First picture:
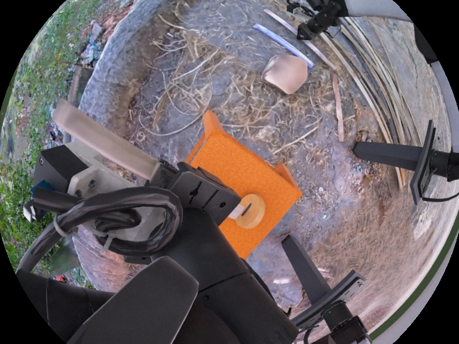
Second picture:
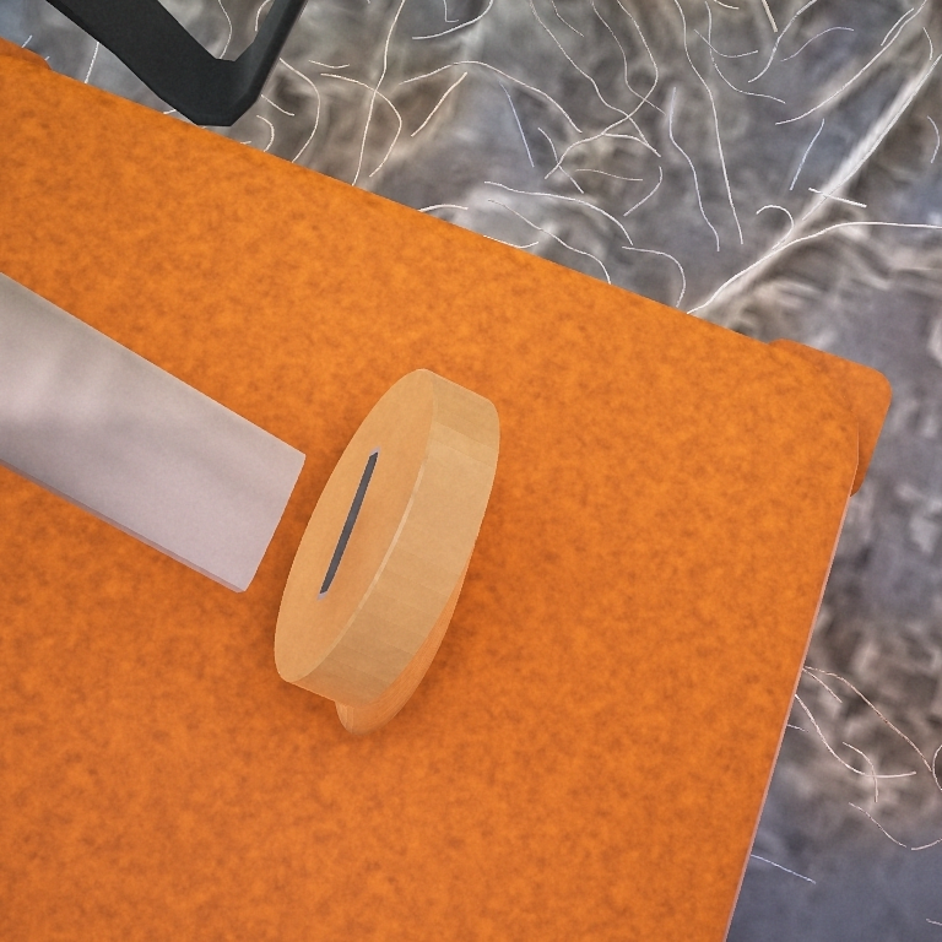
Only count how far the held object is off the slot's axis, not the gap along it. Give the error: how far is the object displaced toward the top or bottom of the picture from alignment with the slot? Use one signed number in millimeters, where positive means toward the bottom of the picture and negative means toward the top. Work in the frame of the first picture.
+10.9 mm

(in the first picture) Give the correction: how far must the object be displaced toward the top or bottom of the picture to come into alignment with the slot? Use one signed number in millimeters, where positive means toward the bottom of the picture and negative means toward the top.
-10.9 mm

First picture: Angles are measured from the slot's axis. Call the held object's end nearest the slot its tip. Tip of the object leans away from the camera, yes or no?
Yes

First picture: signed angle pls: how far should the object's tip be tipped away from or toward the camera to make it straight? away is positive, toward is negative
-9.3°

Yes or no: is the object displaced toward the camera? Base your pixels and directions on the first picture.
Yes

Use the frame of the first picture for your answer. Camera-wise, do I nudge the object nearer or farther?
farther

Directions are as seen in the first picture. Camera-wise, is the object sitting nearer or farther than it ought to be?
nearer
